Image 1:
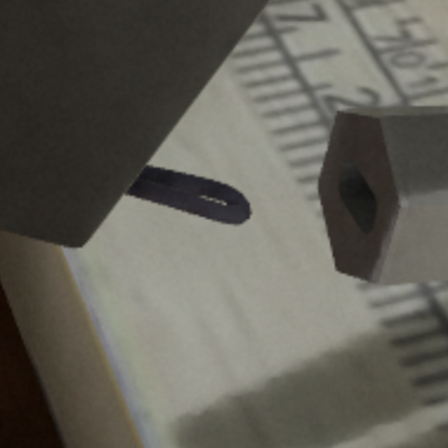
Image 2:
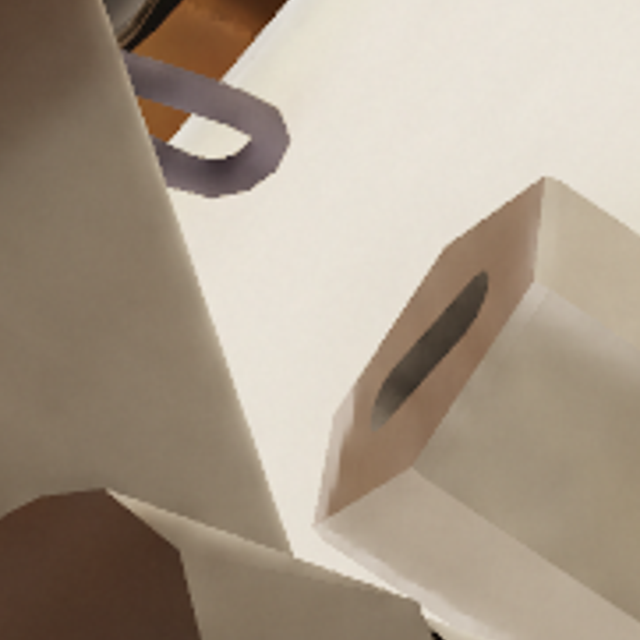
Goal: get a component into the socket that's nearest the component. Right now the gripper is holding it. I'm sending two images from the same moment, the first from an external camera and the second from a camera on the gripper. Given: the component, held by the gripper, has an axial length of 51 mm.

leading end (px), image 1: [248, 208]
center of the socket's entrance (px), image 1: [357, 196]
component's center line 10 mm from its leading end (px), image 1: [146, 181]
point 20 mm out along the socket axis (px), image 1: [121, 210]
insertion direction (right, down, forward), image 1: [0.82, -0.02, 0.57]
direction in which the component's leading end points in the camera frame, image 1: [0.65, 0.26, 0.71]
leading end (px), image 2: [277, 165]
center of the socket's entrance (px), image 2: [428, 350]
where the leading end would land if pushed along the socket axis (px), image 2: [461, 290]
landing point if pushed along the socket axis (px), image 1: [343, 202]
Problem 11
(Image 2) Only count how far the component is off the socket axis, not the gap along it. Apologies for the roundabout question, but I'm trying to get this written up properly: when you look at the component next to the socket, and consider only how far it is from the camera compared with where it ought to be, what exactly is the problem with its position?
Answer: It's too far from the camera
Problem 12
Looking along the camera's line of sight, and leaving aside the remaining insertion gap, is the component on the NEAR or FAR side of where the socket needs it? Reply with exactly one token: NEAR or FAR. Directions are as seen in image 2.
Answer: FAR
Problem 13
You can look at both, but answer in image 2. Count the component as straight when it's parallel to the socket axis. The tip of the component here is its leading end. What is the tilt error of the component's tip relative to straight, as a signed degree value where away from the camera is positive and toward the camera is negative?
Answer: +18°
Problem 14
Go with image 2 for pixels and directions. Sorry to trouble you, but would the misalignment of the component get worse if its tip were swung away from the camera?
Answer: Yes
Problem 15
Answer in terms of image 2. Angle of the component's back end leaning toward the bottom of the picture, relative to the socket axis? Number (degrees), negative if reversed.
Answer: 11
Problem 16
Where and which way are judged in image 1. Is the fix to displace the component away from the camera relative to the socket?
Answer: No
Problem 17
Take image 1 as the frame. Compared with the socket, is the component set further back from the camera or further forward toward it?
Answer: Further back
